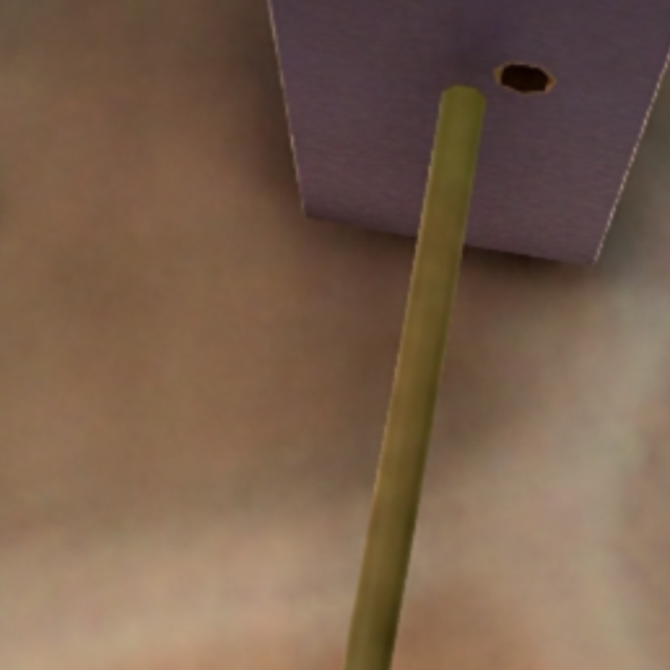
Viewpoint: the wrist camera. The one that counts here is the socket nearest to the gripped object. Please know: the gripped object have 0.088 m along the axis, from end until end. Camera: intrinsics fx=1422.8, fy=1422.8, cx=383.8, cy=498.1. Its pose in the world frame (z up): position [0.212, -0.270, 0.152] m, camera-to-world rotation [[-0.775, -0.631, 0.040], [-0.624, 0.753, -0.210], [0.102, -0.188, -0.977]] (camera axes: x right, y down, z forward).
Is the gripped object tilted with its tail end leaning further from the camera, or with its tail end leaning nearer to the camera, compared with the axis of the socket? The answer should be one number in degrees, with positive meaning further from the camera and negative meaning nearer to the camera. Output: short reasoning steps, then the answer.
Leading end at (464, 97)
30 mm back along its center line: (406, 423)
If it were straight, that would be at (401, 432)
The difference has a component of 8.7 px nearer to the camera
At about 3.18 px/mm, that's 8.7 / 3.18 = 2.7 mm
Its tail end leans asin(2.7 / 30) = 5° that way, so its leading end points further from the camera
Final answer: -5
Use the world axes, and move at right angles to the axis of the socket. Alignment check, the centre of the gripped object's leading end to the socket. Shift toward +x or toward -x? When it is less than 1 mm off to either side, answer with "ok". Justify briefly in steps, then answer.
Move to the right ≈ 4.8 mm, along [-0.88, -0.47, 0.09]
Move further from the camera ≈ 0.5 mm, along [-0.08, -0.04, -1.00]
x: 4.8 × -0.88 + 0.5 × -0.08 = -4.3 mm
Final answer: -x
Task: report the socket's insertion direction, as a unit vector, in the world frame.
[0.48, -0.88, 0.00]
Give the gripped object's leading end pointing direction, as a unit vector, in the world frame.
[0.48, -0.88, -0.09]
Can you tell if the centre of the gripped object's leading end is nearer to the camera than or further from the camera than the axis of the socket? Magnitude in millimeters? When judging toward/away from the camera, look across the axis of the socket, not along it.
Nearer, 0.5 mm
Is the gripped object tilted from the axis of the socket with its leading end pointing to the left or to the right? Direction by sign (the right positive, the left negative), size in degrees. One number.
-1
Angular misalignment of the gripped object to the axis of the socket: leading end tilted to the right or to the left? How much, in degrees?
Left, 1°
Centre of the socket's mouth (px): (524, 78)
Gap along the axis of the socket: 2.9 mm
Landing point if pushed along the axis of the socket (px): (470, 66)
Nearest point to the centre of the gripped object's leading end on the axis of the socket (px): (518, 109)
